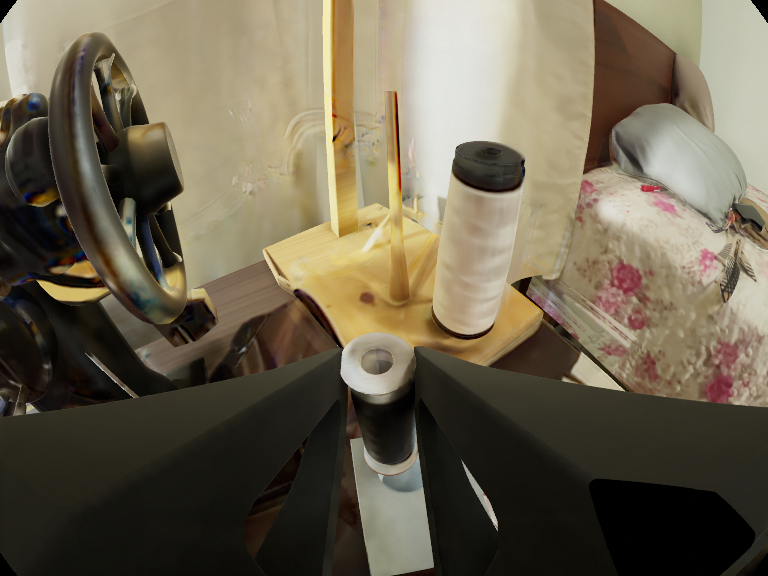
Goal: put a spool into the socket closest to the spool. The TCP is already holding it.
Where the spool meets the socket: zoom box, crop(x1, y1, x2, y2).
crop(300, 330, 500, 530)
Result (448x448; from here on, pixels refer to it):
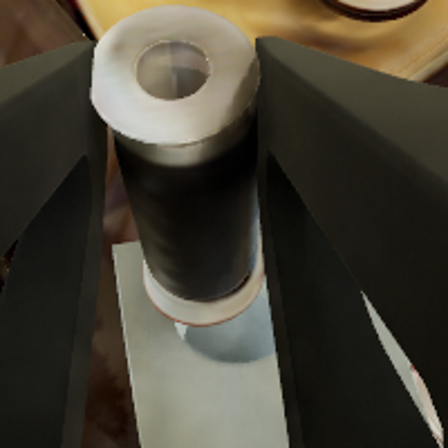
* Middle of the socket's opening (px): [237, 306]
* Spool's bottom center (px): [203, 275]
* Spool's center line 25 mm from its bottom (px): [192, 217]
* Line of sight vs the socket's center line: 18°
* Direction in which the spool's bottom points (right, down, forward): [0.08, 0.76, 0.65]
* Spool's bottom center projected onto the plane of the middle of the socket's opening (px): [207, 300]
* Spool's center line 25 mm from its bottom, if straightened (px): [193, 216]
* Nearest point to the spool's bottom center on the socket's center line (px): [235, 283]
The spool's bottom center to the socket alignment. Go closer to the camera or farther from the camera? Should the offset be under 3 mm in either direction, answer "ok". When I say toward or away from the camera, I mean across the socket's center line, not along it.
ok
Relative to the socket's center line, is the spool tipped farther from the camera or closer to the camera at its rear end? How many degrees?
0°
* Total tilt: 0°
